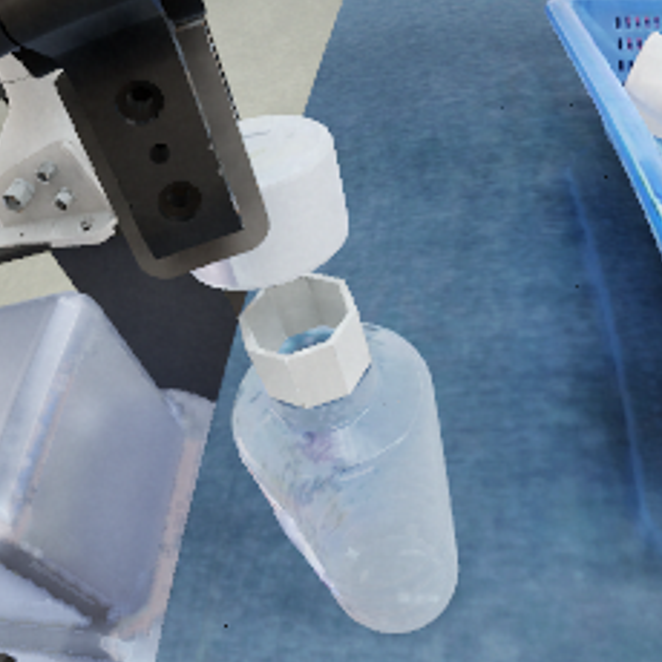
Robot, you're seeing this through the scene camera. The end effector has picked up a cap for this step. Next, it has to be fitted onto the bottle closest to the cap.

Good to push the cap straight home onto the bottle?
Not yet. Swing the cap's top 5.1 degrees left and 4.4 degrees toward the camera, pivoting on its leading end. Then slide it straight on.
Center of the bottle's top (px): (295, 313)
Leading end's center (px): (267, 242)
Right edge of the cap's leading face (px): (346, 218)
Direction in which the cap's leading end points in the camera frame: [0.18, 0.56, 0.81]
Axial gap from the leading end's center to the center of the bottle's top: 21.0 mm
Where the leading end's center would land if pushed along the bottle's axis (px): (296, 312)
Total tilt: 6.7 degrees
